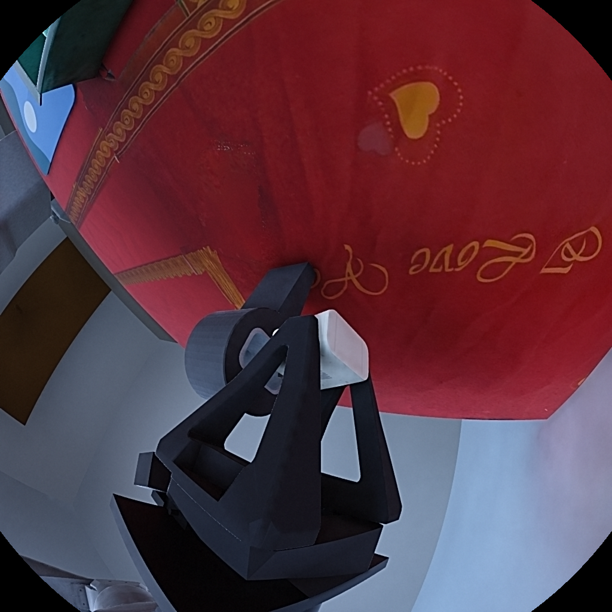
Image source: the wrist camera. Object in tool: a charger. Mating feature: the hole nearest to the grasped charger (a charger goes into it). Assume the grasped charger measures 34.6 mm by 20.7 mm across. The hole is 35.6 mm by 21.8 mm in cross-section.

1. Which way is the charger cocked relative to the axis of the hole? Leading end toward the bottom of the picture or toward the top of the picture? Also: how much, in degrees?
15° down

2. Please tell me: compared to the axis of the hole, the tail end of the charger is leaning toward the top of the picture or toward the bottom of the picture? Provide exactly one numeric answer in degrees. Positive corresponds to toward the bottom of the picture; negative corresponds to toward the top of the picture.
-15

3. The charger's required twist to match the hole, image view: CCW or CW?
CW

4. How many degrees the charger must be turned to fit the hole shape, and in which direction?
5° clockwise

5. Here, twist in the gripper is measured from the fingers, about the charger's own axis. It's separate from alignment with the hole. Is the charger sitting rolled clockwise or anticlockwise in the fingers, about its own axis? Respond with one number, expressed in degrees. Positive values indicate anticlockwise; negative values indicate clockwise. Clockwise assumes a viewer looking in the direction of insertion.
-2

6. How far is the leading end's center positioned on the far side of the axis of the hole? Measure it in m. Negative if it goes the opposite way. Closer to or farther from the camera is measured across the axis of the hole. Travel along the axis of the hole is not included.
-0.009

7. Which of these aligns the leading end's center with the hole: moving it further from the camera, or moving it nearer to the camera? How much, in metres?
0.009 m further
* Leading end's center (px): (271, 367)
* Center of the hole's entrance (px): (267, 362)
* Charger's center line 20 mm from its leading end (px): (301, 359)
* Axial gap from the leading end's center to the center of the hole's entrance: 0.011 m
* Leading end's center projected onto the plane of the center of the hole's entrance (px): (256, 365)
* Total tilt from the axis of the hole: 15°
